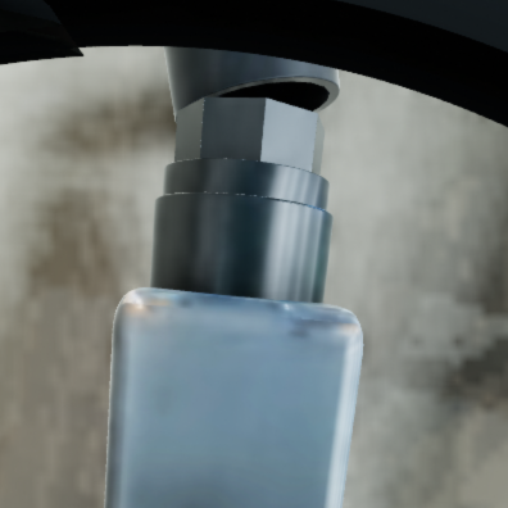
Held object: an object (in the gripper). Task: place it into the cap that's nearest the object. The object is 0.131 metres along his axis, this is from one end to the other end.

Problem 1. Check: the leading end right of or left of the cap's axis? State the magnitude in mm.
1.1 mm left

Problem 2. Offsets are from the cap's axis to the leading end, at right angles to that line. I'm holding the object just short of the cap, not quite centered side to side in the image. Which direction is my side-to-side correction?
Rightward.
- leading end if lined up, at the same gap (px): [260, 136]
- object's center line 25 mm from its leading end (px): [239, 274]

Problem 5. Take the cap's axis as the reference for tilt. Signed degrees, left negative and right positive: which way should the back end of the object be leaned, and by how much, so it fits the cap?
+14°

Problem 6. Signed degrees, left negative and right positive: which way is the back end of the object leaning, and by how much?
-14°

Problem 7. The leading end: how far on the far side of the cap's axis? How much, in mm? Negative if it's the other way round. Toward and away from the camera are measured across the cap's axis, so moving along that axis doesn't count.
-11.0

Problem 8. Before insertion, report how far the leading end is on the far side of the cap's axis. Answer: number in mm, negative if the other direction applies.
-11.0
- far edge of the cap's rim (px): [259, 128]
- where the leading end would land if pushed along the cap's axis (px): [248, 91]
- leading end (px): [252, 121]
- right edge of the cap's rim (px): [329, 95]
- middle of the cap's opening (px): [257, 109]
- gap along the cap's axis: 4.7 mm
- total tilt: 14°
